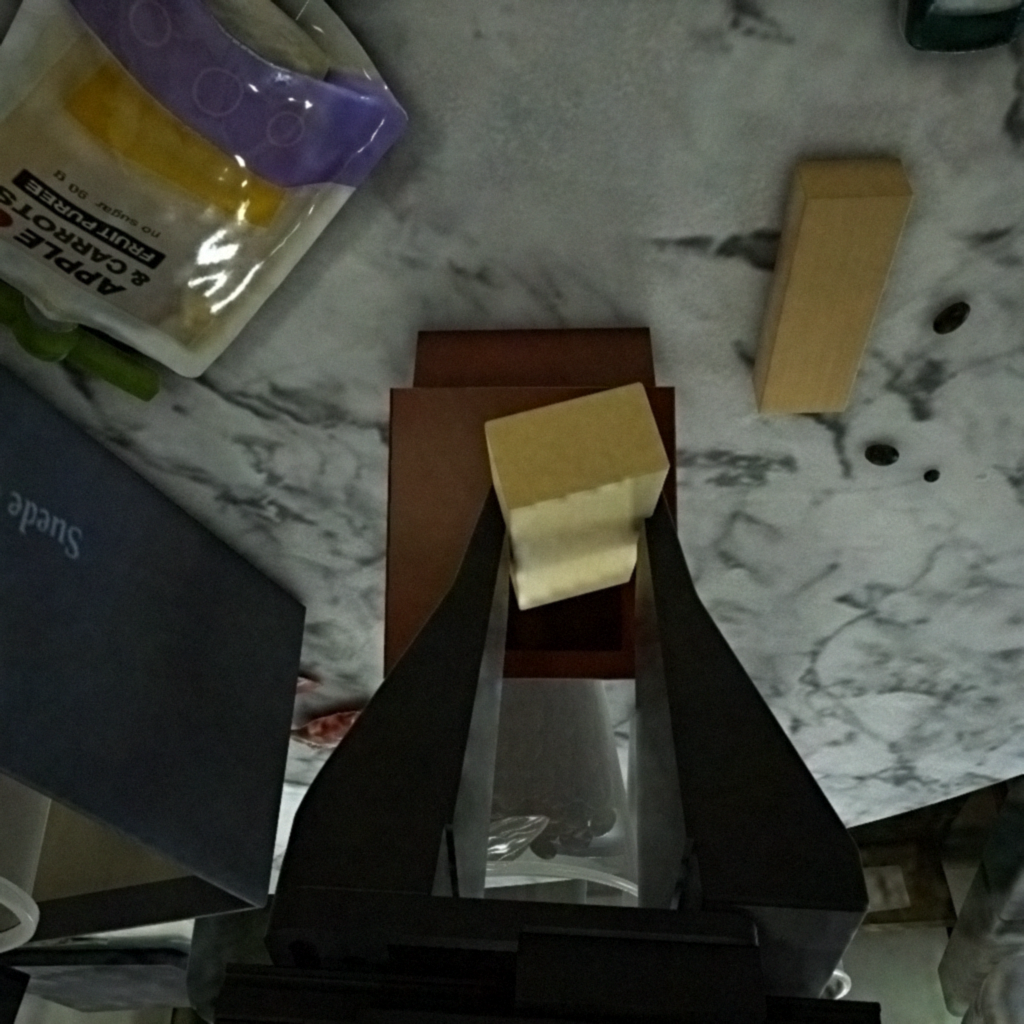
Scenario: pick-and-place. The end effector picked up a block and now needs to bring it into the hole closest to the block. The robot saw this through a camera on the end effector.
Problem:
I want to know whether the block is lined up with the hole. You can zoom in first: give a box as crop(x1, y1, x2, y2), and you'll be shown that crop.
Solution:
crop(450, 400, 740, 690)
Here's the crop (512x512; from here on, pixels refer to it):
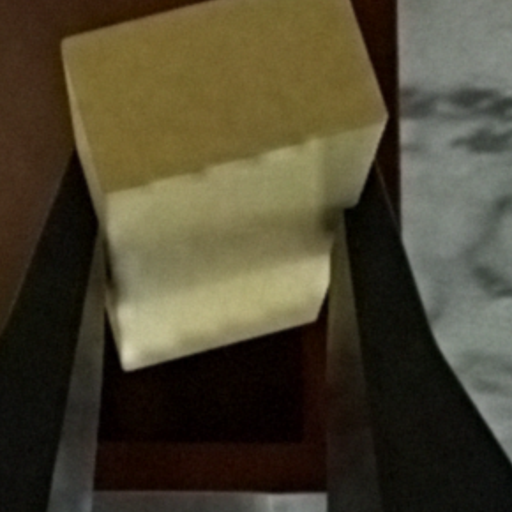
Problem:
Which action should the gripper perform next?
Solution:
Swing the block's rear end 9° toward the bottom of the picture, pivoting on its leading end. Turn it 15° clockwise, as seen from its rear end. Move the block 8 mm toward the bottom of the picture. Then guide it straight in.
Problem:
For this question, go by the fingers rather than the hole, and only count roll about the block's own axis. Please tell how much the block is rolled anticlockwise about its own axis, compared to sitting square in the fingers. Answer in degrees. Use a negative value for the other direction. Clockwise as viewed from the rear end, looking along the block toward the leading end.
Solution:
18
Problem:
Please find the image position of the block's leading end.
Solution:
[205, 292]
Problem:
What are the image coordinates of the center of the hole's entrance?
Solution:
[197, 361]
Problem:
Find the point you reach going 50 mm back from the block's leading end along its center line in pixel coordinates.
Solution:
[215, 167]
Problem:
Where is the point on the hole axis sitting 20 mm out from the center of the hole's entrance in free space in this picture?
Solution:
[199, 352]
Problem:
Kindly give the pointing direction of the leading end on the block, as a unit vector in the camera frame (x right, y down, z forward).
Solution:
[0.03, 0.30, 0.95]
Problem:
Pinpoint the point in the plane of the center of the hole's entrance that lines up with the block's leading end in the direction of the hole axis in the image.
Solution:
[204, 295]
